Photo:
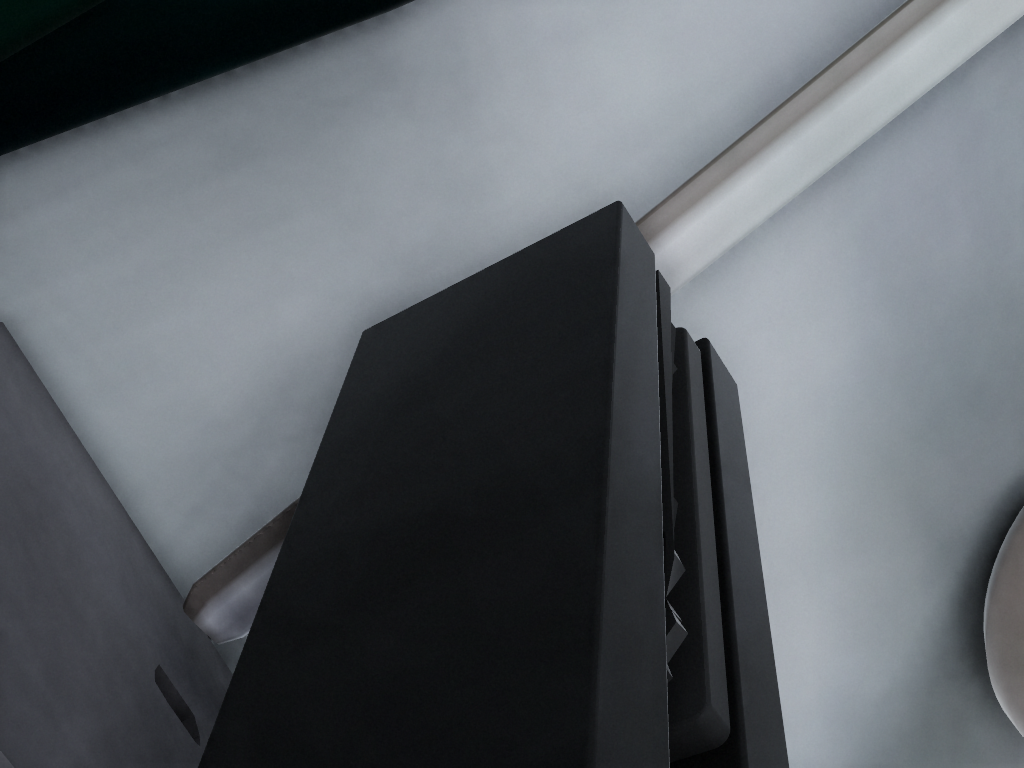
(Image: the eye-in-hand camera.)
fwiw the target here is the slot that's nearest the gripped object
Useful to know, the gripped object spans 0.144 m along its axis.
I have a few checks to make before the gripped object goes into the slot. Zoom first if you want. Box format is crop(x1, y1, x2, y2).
crop(0, 418, 350, 768)
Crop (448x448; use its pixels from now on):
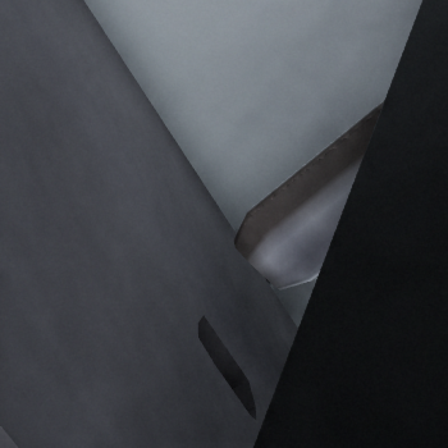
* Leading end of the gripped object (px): (255, 260)
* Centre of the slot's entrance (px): (227, 365)
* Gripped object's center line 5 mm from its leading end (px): (308, 218)
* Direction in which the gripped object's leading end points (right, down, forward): [-0.78, 0.63, -0.07]
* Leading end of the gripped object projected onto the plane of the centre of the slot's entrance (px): (180, 298)
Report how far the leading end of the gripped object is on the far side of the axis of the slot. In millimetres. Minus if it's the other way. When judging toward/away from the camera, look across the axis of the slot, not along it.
-4
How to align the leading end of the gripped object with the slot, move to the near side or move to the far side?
Far side
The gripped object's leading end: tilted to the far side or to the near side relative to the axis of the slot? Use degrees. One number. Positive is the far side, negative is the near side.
2
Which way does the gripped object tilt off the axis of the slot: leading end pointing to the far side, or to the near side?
Far side
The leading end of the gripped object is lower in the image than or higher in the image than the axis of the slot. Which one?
Higher
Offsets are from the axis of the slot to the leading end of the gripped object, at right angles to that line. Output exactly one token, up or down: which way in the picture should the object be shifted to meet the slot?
down
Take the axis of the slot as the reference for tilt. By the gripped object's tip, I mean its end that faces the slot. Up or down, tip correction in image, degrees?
Up 13°
